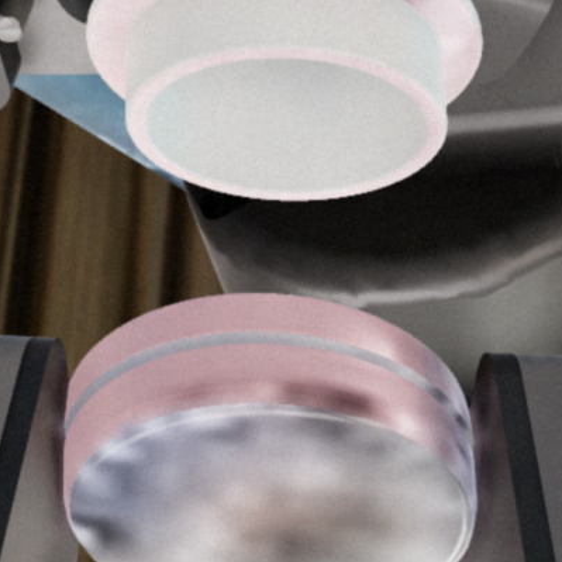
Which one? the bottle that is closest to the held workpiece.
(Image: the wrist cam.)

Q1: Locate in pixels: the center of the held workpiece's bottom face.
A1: (265, 427)
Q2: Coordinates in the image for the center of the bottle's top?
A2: (284, 134)
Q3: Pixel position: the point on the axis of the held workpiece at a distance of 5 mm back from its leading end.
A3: (262, 487)
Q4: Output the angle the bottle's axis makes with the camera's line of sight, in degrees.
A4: 62
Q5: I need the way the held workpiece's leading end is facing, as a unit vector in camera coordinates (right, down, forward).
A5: [0.07, -0.73, 0.68]
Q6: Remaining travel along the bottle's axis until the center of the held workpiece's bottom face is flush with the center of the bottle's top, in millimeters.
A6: 23.6 mm
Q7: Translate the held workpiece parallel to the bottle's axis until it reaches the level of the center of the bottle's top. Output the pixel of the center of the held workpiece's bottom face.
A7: (276, 130)
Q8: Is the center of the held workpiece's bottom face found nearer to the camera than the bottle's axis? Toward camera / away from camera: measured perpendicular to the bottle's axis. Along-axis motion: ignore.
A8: yes
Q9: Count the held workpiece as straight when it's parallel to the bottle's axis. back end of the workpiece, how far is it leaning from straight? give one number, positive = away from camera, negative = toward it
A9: -22°
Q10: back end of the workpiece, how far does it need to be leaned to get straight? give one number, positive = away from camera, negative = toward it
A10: +22°
